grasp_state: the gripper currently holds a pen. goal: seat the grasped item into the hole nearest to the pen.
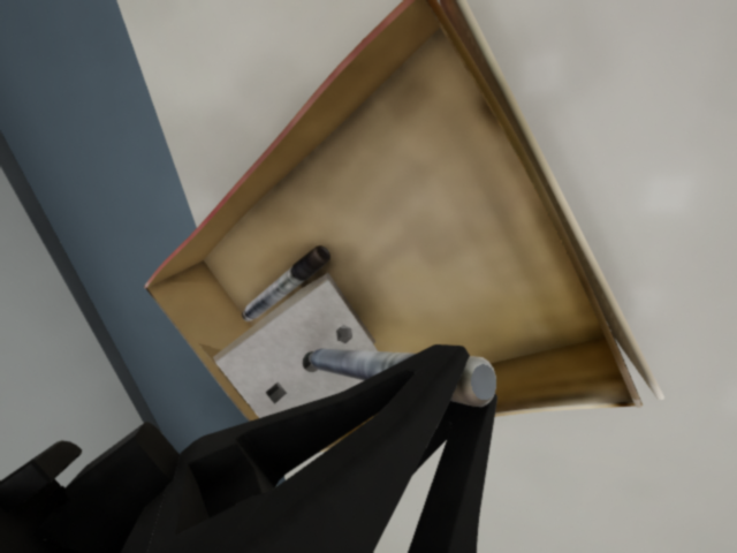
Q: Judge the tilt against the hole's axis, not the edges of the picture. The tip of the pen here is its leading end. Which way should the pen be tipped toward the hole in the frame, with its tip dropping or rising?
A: rising
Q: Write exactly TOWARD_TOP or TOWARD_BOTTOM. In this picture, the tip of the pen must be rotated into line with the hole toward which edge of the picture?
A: TOWARD_TOP
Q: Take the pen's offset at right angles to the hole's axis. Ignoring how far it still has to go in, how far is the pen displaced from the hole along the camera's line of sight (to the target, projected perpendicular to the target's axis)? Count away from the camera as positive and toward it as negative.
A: -2.6 mm
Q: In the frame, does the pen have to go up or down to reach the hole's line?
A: It has to go down in the frame.
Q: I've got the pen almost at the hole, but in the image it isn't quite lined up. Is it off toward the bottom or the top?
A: top
